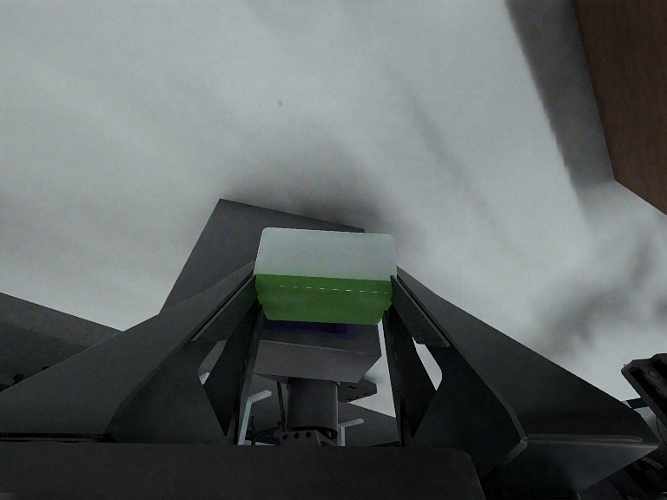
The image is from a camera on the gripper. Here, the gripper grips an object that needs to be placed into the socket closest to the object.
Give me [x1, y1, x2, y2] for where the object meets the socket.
[200, 190, 460, 450]
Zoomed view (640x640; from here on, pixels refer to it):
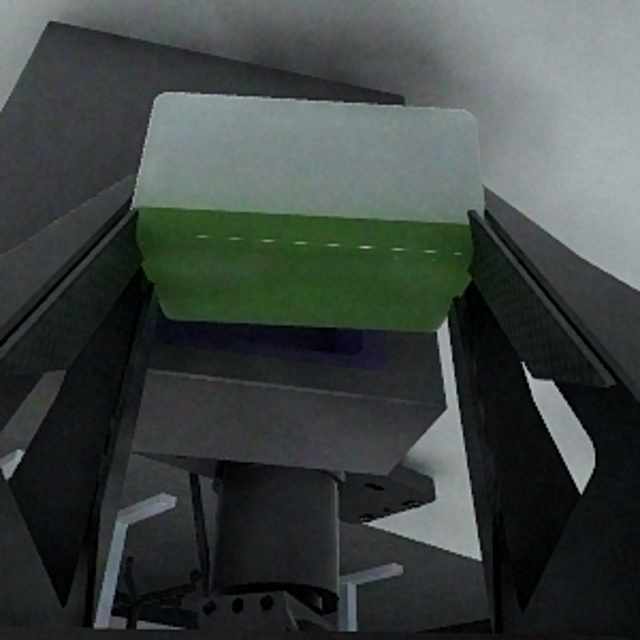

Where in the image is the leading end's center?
x=306, y=263

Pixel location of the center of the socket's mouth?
x=235, y=277

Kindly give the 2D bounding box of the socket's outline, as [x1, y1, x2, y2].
[82, 203, 363, 357]

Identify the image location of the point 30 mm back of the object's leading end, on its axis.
x=311, y=189

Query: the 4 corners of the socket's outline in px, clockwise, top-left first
x=116, y=203, x=358, y=243, x=363, y=357, x=82, y=319

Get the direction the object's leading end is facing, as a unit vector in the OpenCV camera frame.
[-0.06, 0.54, 0.84]

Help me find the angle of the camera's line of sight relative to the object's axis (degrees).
23°

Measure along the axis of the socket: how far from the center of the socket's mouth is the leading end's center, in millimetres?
8.8 mm

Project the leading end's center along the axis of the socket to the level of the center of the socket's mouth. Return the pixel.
x=295, y=287

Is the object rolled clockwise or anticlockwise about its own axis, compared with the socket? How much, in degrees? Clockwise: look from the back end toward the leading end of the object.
0°

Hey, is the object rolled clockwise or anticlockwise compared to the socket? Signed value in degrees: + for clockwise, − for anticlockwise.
0

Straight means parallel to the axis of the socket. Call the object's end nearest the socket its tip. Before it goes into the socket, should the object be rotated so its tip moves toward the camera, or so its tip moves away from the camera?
It should be rotated so its tip moves toward the camera.

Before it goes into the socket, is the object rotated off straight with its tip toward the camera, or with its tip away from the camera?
It's rotated with its tip away from the camera.

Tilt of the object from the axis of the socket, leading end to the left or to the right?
right

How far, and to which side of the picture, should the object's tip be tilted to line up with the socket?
8° to the left

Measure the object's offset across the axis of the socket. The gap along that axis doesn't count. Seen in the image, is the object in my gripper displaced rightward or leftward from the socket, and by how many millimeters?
Rightward, 12.2 mm
